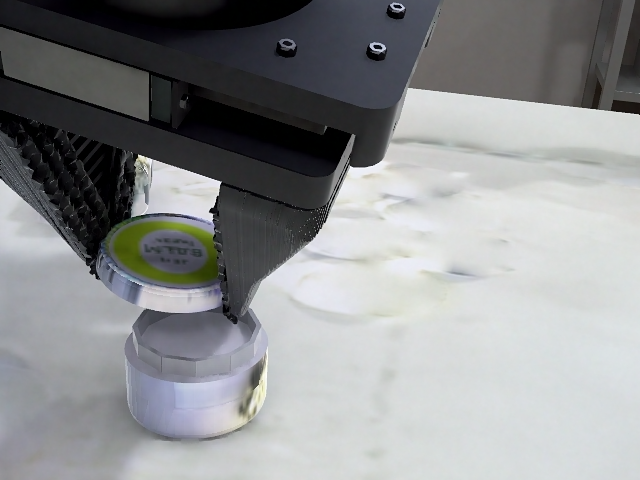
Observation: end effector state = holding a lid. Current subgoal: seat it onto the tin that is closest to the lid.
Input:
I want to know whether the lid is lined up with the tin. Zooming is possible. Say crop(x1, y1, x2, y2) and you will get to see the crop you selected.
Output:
crop(0, 150, 330, 480)
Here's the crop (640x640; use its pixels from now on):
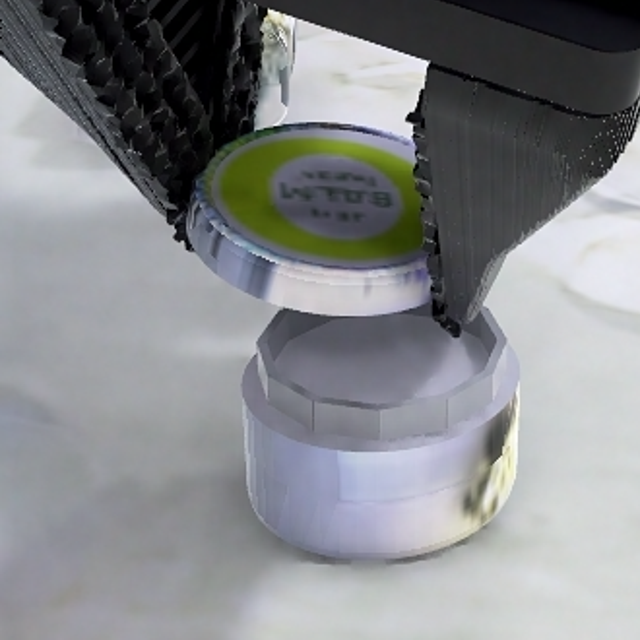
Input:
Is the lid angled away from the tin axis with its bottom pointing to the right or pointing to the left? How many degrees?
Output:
left, 8.7 deg
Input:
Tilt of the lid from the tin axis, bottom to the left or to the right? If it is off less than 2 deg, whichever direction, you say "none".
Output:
left
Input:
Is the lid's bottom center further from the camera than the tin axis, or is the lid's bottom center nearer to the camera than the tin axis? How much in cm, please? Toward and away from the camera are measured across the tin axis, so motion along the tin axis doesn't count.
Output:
further, 1.1 cm
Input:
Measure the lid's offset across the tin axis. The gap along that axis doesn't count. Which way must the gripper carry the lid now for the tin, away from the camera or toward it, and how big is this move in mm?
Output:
Toward the camera, 11 mm.
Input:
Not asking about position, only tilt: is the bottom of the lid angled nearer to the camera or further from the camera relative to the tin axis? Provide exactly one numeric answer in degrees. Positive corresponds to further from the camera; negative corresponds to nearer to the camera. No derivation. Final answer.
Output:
+8.3
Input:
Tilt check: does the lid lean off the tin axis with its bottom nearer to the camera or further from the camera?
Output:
further
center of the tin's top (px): (382, 340)
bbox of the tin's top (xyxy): [259, 280, 506, 409]
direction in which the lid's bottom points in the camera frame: [-0.23, 0.83, 0.51]
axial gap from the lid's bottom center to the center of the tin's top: 1.2 cm
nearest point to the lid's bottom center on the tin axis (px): (382, 265)
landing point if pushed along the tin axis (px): (337, 302)
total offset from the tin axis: 1.3 cm
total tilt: 12.0 deg
